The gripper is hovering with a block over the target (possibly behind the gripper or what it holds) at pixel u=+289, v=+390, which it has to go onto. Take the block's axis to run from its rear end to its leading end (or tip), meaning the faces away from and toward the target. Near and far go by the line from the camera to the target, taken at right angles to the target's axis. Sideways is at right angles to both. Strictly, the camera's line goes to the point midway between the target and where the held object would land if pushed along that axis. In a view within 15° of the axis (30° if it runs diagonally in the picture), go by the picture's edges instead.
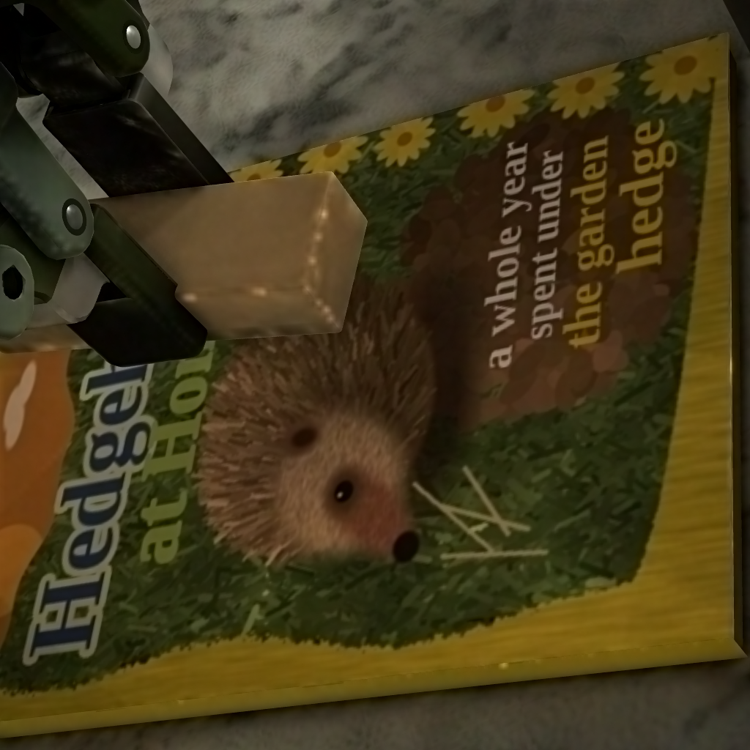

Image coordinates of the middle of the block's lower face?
(180, 291)
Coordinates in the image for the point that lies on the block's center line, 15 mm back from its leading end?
(139, 244)
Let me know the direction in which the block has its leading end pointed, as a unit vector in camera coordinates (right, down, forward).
[0.41, 0.53, 0.75]
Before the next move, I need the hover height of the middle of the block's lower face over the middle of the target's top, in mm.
35.6 mm
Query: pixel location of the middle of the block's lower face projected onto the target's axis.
(192, 295)
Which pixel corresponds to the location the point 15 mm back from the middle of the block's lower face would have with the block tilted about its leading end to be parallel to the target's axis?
(134, 246)
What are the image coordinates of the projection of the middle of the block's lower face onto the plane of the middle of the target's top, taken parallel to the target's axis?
(277, 386)
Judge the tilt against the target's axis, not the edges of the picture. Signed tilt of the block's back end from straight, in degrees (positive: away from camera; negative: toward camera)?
-2°
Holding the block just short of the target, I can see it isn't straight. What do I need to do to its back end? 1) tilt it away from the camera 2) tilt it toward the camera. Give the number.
1
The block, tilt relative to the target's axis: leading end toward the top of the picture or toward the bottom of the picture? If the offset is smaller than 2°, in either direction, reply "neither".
Down
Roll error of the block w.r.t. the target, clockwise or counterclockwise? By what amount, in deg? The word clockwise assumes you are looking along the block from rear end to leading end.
Clockwise, 7°
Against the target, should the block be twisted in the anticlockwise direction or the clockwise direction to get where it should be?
anticlockwise
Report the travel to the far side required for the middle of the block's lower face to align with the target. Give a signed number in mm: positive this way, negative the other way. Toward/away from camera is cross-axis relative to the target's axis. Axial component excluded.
-3.2
